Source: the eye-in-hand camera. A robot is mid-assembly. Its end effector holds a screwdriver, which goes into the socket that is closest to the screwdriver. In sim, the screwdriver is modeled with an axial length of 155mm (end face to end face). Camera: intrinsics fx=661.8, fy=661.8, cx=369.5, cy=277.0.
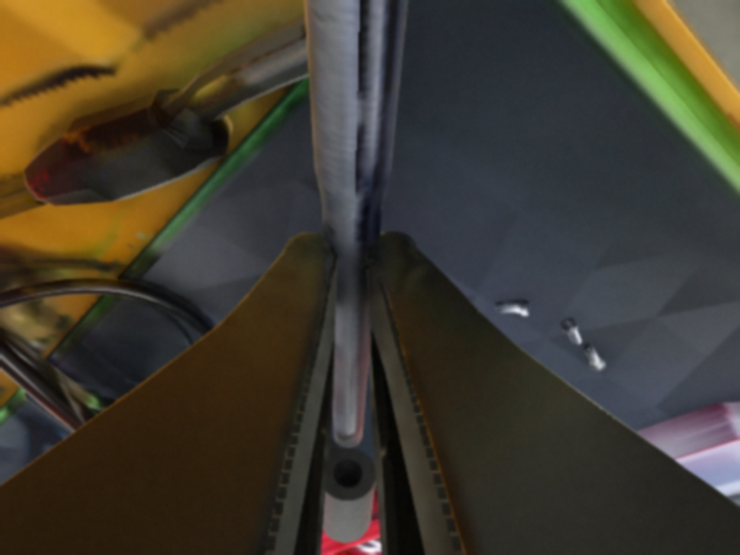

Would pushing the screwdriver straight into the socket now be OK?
Not yet. Swing the screwdriver's tail end 12° to the far side, pivoting on its leading end. Then slide it straight in.
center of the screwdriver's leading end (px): [348, 433]
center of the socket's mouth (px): [347, 473]
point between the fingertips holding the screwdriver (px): [352, 267]
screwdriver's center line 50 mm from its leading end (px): [349, 357]
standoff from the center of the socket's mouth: 21.4 mm
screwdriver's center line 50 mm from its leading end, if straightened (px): [354, 307]
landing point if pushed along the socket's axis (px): [346, 471]
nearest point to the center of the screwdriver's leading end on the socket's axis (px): [349, 435]
